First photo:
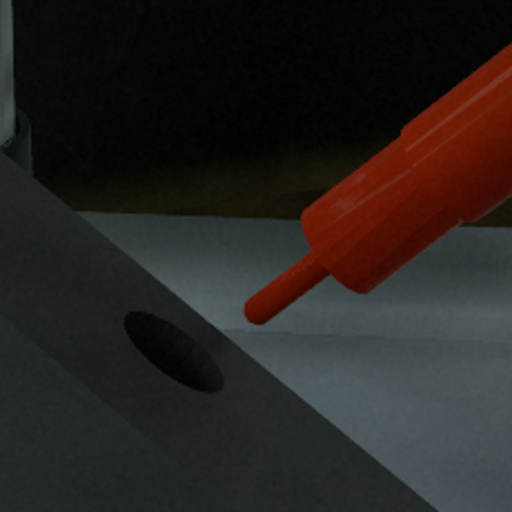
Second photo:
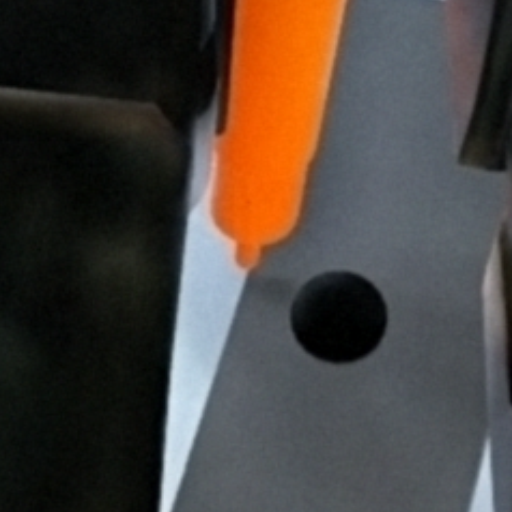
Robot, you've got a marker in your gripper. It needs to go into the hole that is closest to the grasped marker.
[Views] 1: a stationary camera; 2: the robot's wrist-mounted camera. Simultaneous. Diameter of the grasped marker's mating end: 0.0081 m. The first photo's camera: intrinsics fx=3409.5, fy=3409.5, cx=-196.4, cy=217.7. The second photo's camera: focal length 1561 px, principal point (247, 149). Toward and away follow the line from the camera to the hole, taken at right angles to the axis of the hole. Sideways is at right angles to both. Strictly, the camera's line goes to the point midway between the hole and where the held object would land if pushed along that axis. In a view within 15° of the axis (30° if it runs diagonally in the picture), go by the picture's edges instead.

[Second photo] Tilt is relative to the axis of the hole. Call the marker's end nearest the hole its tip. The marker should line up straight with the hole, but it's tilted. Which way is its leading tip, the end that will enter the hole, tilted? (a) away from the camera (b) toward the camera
b
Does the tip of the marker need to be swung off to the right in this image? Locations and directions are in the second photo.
Yes.
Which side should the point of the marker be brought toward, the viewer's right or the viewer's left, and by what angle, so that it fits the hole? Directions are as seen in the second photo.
The viewer's right, 7°
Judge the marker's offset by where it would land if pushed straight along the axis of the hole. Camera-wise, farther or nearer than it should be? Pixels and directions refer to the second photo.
Farther
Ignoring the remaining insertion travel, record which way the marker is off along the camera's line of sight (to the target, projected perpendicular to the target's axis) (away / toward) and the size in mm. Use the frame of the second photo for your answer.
Away, 5.0 mm
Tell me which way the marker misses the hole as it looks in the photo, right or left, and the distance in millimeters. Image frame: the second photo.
Left, 8.7 millimeters
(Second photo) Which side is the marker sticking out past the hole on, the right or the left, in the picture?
left
